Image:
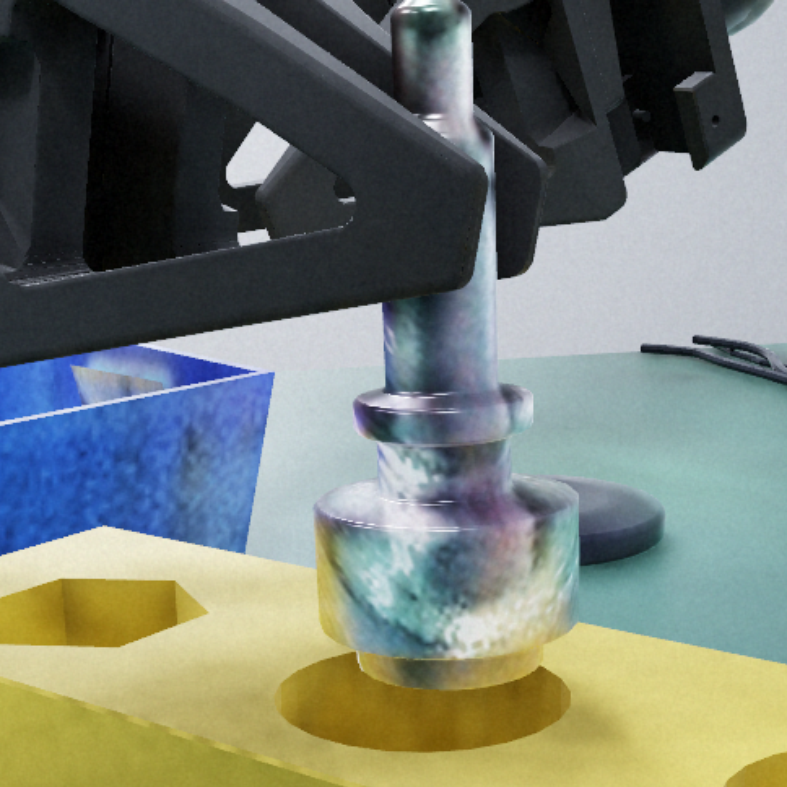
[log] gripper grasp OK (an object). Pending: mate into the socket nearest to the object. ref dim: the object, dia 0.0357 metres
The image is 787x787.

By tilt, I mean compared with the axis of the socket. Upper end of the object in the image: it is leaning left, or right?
left
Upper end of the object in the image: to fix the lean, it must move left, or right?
right
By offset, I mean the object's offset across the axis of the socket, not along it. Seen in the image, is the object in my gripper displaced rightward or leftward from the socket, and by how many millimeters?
Rightward, 4 mm
